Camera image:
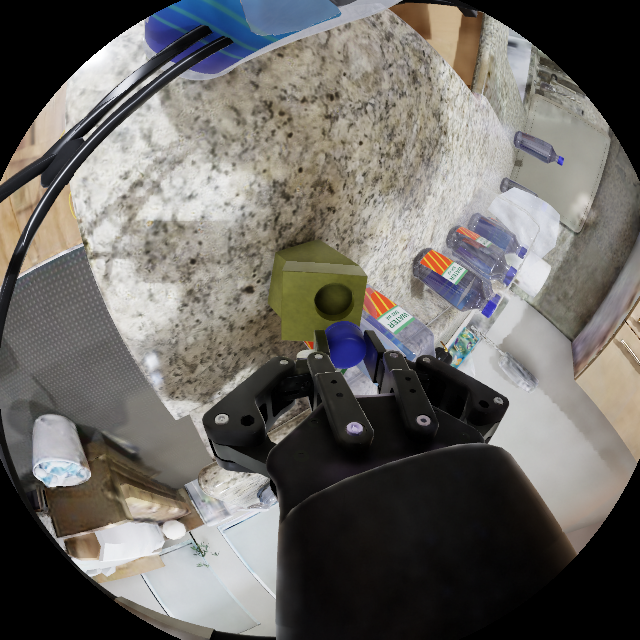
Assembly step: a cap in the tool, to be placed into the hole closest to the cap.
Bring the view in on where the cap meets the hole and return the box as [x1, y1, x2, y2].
[260, 240, 390, 370]
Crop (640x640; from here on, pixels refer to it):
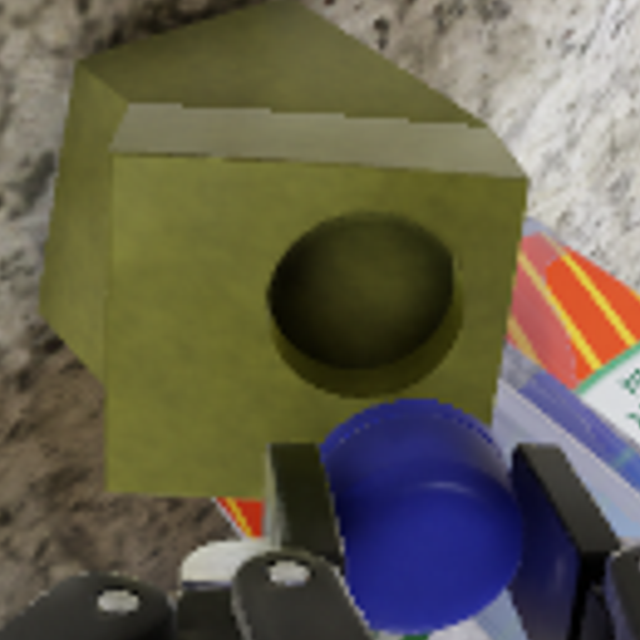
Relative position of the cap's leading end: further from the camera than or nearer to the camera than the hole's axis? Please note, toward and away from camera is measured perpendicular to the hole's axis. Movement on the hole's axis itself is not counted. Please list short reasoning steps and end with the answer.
Leading end at [405, 486], hole at [366, 308]
Gap along the axis ≈ 26.1 mm
Pushed straight in, it lands at [387, 405]
Its miss has a component of 99.8 px further from the camera
Scale that way ≈ 5.45 px/mm
Offset = 99.8 / 5.45 = 18.3 mm
Answer: Further
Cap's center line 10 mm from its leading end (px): [414, 527]
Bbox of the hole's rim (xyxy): [266, 212, 464, 398]
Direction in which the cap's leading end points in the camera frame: [-0.06, -0.52, 0.85]
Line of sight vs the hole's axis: 23°
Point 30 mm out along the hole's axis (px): [385, 391]
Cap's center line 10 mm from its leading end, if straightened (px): [413, 522]
